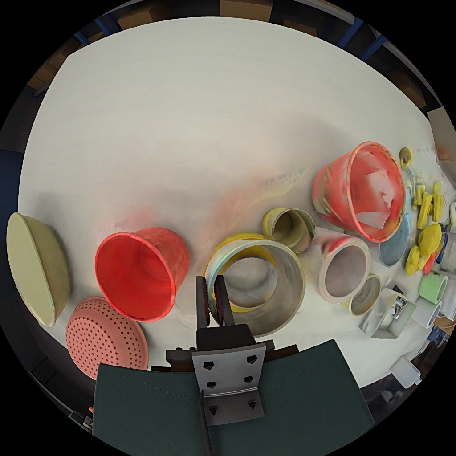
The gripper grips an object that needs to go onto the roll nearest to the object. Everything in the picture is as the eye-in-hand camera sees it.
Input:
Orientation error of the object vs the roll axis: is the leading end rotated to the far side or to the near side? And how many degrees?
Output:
Far side, 8 degrees
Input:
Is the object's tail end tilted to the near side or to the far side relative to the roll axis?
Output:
Near side
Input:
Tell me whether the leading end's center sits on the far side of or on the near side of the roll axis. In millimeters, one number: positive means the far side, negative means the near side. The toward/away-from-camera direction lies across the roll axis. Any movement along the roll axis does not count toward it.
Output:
-27.9
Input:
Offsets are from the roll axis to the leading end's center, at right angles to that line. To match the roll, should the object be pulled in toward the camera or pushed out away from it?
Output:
Pushed out
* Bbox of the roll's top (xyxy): [202, 237, 295, 321]
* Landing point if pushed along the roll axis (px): (242, 267)
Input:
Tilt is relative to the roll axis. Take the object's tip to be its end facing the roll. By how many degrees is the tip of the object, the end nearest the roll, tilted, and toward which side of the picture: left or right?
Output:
13° to the left
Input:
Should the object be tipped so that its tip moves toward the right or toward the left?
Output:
Its tip should move toward the right.
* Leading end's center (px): (244, 279)
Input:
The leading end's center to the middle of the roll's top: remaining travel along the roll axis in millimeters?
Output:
Hard to tell at this size: about 29 to 54 mm. A closer look would settle it.
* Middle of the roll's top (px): (250, 284)
